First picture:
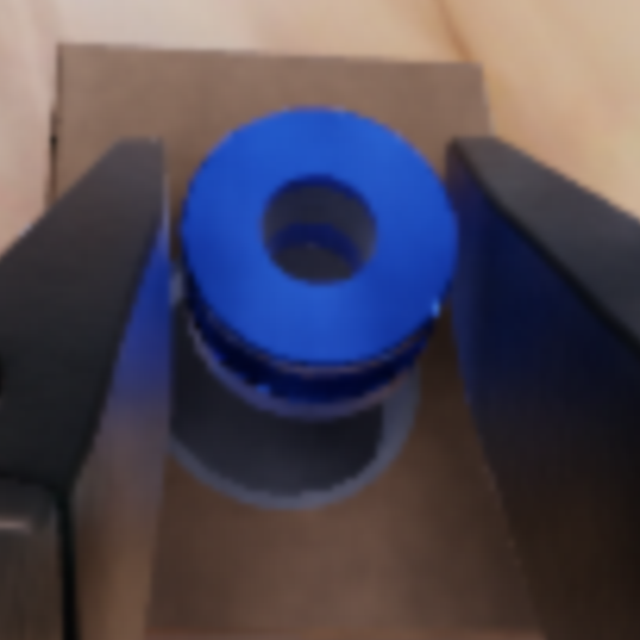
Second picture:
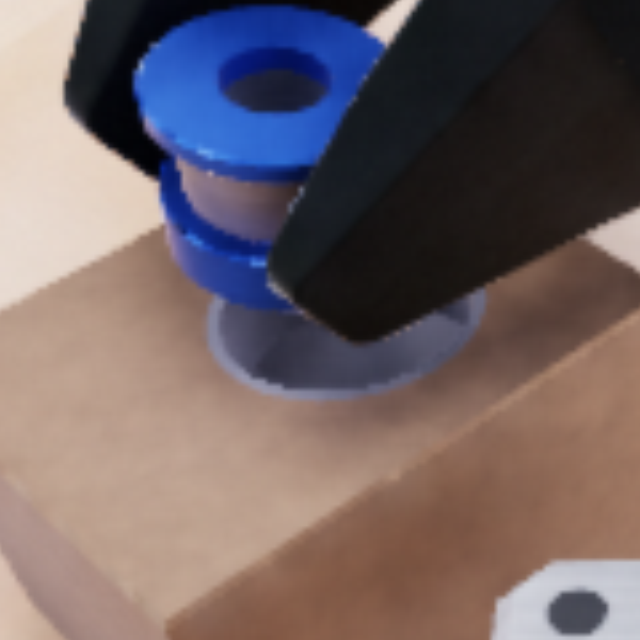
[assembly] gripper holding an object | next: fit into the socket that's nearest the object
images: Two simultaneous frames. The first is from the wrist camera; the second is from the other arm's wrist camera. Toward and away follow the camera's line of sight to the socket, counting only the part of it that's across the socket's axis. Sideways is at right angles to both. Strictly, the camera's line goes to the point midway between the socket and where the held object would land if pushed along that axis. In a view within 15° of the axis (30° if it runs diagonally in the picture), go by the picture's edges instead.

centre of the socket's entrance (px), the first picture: (276, 358)
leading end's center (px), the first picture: (307, 294)
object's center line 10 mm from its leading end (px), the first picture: (315, 249)
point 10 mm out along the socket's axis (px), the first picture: (298, 311)
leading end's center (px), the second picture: (294, 232)
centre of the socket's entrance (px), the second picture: (347, 306)
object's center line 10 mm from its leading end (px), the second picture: (280, 126)
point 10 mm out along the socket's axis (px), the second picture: (320, 207)
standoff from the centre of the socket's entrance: 8.2 mm
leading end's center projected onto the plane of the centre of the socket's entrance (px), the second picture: (317, 312)
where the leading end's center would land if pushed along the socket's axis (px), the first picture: (289, 333)

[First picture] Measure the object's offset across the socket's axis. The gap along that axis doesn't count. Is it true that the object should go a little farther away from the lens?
No

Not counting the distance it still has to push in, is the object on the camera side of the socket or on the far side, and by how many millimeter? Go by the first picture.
On the far side, 2.6 mm.

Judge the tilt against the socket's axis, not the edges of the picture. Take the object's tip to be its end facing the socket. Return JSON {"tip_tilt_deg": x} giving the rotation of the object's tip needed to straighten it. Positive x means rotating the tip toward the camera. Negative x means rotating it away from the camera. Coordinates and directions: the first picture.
{"tip_tilt_deg": 7}

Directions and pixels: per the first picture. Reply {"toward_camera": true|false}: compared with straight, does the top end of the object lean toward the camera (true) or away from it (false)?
{"toward_camera": true}

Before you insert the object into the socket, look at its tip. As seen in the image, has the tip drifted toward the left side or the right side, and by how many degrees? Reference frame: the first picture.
The right side, 5 degrees

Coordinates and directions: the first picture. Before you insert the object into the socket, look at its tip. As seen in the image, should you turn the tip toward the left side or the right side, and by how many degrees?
The left side, 5 degrees
